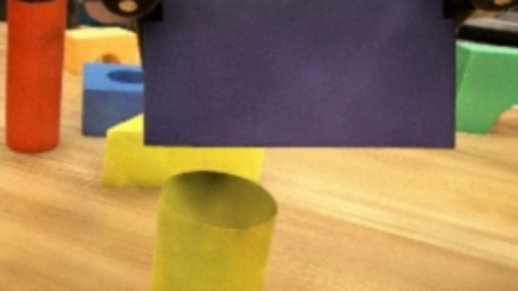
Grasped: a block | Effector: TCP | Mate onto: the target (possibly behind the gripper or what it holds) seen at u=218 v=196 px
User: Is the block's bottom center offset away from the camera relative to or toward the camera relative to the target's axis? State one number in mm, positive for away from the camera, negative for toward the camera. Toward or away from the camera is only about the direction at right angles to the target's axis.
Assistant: 3
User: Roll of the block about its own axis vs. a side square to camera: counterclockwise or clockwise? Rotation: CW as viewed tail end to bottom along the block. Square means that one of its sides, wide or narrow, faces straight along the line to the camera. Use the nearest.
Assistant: Counterclockwise
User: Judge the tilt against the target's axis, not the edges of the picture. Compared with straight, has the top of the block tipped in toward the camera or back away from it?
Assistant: It has tipped 21.2 degrees back away from the camera.
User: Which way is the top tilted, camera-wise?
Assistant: Away from the camera.
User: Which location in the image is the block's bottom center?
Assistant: (272, 146)
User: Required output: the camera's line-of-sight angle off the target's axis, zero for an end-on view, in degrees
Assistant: 62.1
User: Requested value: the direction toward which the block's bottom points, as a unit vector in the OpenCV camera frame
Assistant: [0.00, 1.00, 0.00]
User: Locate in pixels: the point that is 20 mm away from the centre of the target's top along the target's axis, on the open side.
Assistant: (226, 139)
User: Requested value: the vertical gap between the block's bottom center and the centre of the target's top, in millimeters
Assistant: 19
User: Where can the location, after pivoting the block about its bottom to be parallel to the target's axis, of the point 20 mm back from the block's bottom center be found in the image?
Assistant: (284, 85)
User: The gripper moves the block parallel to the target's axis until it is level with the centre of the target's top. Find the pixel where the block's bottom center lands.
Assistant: (263, 199)
